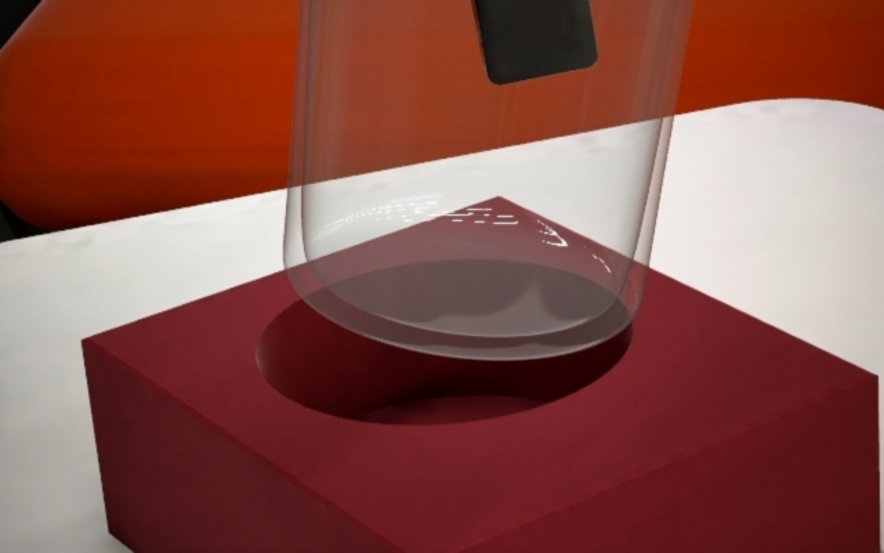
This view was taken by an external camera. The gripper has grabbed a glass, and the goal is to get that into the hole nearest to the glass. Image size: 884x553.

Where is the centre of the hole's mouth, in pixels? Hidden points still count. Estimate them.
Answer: [444, 337]
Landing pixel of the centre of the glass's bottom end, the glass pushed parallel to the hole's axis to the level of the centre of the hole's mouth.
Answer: [463, 322]
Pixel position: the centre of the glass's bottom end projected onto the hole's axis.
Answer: [441, 303]
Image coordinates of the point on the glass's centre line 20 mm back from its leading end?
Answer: [471, 204]
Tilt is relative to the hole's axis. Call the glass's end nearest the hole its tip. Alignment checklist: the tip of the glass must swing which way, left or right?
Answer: right
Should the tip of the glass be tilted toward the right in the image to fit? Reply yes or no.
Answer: yes
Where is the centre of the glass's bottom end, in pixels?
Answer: [461, 289]
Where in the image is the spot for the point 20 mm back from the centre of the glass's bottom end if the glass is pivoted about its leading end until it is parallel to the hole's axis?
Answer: [454, 204]
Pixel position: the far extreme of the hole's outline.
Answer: [438, 260]
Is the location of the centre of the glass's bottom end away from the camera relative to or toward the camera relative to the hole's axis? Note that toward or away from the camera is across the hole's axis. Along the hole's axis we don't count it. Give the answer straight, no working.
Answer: away
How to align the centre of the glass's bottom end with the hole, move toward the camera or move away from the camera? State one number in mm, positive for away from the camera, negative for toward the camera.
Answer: -6.3
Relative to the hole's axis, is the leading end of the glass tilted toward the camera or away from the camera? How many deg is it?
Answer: 0 degrees
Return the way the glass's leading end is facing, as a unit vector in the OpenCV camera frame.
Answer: [-0.11, 0.91, 0.40]
